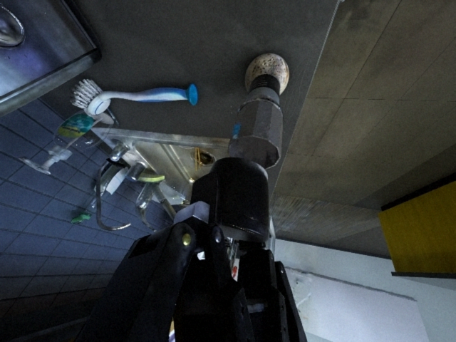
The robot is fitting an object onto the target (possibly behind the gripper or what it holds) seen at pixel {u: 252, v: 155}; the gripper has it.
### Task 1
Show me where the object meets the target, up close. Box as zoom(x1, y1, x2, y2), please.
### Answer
zoom(170, 60, 350, 240)
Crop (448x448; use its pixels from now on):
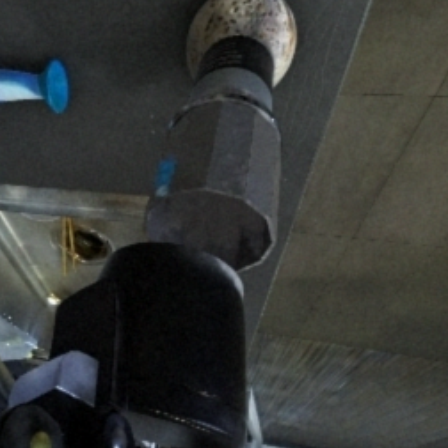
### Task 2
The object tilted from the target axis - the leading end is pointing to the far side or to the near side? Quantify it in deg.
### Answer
Near side, 1°
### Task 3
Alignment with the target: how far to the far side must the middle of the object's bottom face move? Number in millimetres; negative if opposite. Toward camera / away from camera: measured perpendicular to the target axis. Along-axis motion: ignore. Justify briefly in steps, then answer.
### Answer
Leading end at (172, 281), target at (206, 237)
Gap along the axis ≈ 18.2 mm
Pushed straight on, it lands at (180, 243)
Its miss has a component of 10.3 px to the far side
Scale that way ≈ 1.64 px/mm
Offset = 10.3 / 1.64 = 6.3 mm
Final answer: -6.3
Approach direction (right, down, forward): [0.23, -0.82, 0.52]
